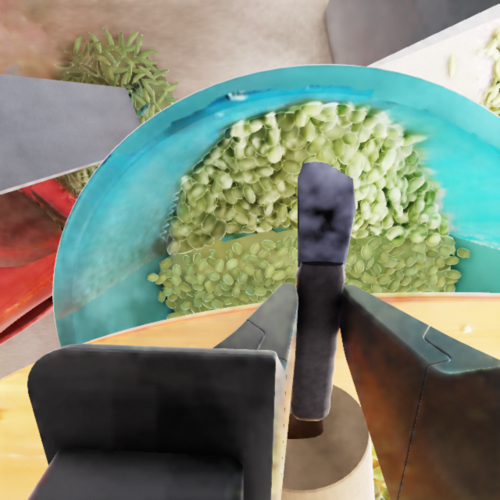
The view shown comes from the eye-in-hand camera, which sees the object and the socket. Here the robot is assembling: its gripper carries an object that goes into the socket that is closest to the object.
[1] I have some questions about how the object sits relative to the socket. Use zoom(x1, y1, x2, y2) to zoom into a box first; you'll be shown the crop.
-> zoom(170, 250, 390, 470)
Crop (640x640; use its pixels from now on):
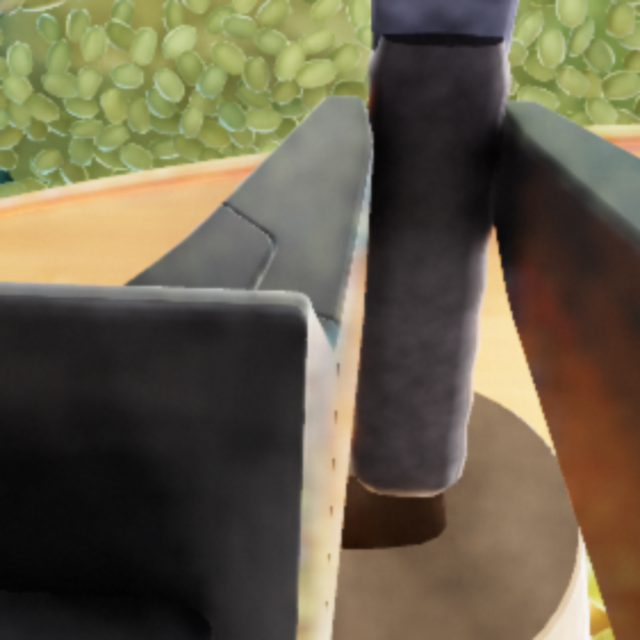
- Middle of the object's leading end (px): (401,482)
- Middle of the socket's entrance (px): (380,508)
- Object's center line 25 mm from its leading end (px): (416,320)
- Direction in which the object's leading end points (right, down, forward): [-0.01, 0.92, 0.39]
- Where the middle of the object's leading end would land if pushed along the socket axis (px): (407,525)
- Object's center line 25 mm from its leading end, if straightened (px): (377,318)
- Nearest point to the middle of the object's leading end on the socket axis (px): (373,466)
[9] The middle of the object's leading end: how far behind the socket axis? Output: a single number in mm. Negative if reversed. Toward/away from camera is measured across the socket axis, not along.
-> -2.9
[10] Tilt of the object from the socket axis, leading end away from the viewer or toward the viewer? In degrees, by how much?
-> Away, 1.6°
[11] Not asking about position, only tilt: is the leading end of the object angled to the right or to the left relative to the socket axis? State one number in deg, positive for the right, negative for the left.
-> -10.1
